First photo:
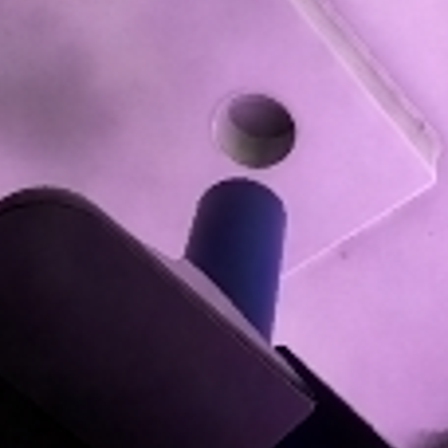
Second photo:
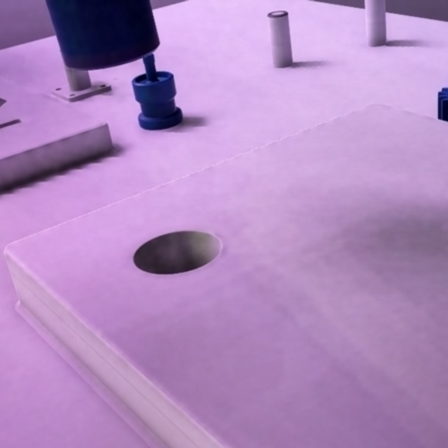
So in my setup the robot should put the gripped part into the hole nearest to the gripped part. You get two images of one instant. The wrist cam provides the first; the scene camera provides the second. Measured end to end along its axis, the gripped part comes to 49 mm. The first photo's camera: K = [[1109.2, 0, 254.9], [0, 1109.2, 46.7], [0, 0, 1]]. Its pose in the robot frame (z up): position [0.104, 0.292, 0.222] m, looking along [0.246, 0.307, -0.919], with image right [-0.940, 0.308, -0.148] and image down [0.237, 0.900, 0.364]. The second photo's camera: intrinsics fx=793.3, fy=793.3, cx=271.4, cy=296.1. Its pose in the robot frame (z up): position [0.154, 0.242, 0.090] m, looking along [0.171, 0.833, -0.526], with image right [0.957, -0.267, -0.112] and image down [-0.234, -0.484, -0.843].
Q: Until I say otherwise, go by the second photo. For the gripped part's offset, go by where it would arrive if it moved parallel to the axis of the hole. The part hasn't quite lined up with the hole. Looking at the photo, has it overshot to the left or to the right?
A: It has overshot to the left.

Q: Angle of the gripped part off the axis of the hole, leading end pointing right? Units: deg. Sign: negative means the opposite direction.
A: 3.0

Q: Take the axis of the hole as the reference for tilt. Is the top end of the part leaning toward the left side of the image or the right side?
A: Left side

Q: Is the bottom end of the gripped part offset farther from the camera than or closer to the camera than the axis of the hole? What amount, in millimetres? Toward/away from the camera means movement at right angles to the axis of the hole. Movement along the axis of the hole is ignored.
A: closer, 1.4 mm

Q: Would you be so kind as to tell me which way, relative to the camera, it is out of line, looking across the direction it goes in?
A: Toward the camera

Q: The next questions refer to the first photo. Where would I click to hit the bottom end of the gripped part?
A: (241, 217)

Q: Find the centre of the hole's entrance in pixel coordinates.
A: (254, 131)

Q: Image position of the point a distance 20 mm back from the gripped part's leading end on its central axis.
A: (228, 282)

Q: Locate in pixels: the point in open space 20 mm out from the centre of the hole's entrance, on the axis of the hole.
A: (238, 177)

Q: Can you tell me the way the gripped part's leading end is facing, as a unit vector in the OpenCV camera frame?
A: [0.09, -0.37, 0.92]

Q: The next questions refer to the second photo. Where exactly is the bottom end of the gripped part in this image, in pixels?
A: (113, 55)

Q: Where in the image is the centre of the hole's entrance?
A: (177, 251)

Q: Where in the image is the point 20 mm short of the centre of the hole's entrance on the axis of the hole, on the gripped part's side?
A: (158, 152)

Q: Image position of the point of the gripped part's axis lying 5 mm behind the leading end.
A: (105, 24)

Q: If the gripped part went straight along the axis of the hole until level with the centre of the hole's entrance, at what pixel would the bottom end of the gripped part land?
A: (157, 258)

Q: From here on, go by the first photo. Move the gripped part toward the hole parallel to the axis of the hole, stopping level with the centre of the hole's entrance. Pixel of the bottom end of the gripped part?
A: (271, 122)
